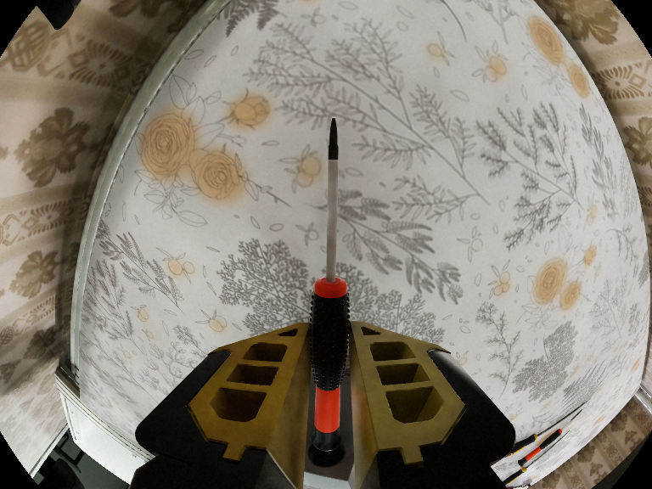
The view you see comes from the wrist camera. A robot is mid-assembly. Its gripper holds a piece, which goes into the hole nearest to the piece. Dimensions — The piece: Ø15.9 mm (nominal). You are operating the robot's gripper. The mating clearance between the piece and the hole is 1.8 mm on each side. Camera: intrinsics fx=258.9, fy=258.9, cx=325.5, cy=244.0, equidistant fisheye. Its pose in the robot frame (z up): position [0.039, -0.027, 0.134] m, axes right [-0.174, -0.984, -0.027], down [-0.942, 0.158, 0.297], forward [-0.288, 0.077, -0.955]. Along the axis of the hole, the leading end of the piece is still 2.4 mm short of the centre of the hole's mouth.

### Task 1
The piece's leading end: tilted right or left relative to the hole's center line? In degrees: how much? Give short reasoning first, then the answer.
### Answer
Leading end at [326, 439]
50 mm back along its center line: [328, 379]
If it were straight, that would be at [305, 381]
The difference has a component of 22.3 px right
At about 2.46 px/mm, that's 22.3 / 2.46 = 9.1 mm
Its tail end leans asin(9.1 / 50) = 10° that way, so its leading end points left
Final answer: 10° left

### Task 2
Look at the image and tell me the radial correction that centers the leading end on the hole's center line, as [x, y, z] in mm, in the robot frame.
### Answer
[0.0, 0.3, 6.4]

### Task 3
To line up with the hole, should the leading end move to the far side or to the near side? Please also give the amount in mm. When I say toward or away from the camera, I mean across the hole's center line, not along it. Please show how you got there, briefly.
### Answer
Leading end at [326, 439], hole at [326, 451]
Gap along the axis ≈ 2.4 mm
Pushed straight in, it lands at [327, 441]
Its miss has a component of 8.9 px to the far side
Scale that way ≈ 1.52 px/mm
Offset = 8.9 / 1.52 = 5.9 mm
Final answer: 5.9 mm to the near side

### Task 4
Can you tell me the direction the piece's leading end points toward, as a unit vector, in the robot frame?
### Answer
[-0.98, 0.19, 0.02]

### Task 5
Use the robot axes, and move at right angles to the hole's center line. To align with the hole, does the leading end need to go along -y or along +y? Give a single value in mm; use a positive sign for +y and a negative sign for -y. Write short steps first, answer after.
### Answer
Move right ≈ -2.4 mm, along [0.00, -0.94, -0.33]
Move to the far side ≈ -5.9 mm, along [0.00, 0.33, -0.94]
y: -2.4 × -0.94 + -5.9 × 0.33 = 0.3 mm
Final answer: +0.3

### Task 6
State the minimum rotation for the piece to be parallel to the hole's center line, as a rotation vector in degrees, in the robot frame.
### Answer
[0, -1, 11]

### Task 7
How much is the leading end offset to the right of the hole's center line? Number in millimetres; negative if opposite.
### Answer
+2.4

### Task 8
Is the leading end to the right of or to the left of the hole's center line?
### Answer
Right
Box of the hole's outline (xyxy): [307, 437, 345, 467]
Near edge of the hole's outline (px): [332, 466]
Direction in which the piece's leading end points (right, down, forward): [-0.01, 0.96, 0.28]
